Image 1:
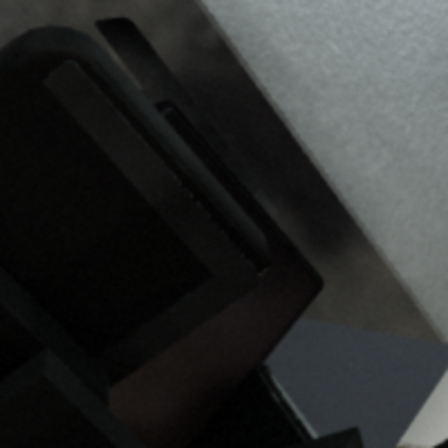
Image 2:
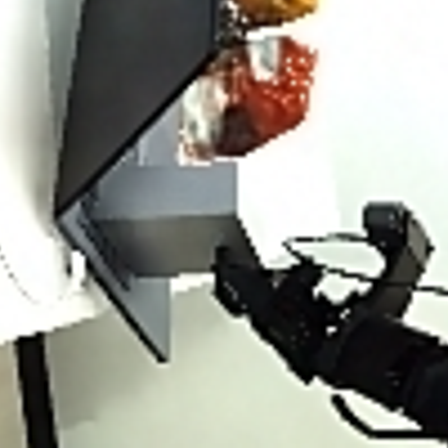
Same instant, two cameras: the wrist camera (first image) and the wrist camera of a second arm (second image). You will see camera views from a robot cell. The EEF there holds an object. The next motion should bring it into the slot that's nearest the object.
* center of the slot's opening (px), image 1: (188, 121)
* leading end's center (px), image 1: (238, 192)
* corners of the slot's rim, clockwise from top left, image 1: (89, 20), (129, 16), (281, 216), (240, 212)
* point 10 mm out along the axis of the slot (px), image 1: (147, 170)
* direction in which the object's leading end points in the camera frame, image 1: [0.62, -0.73, 0.29]
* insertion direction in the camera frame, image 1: [0.58, -0.74, 0.35]
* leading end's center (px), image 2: (232, 256)
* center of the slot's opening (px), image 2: (221, 246)
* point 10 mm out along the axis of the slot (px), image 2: (221, 258)
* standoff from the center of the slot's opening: 3.1 mm
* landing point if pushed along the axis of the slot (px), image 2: (232, 253)
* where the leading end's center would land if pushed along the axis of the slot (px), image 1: (250, 177)

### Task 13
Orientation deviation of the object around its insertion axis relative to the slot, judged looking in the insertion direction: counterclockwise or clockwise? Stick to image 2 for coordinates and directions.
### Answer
counterclockwise

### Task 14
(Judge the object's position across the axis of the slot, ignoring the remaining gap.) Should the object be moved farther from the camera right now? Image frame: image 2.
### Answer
No

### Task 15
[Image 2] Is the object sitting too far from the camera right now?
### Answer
Yes

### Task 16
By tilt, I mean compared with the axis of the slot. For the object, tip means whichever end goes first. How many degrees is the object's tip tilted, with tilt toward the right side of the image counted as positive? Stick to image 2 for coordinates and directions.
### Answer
4°

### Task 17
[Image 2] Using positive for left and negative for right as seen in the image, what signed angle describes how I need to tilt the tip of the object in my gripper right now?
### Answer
4°

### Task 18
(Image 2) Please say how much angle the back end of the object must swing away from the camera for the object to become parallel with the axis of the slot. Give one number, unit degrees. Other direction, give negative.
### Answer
-1

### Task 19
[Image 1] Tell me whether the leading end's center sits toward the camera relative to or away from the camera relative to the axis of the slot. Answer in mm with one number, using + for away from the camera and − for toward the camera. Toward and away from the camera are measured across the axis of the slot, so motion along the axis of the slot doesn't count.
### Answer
1.6
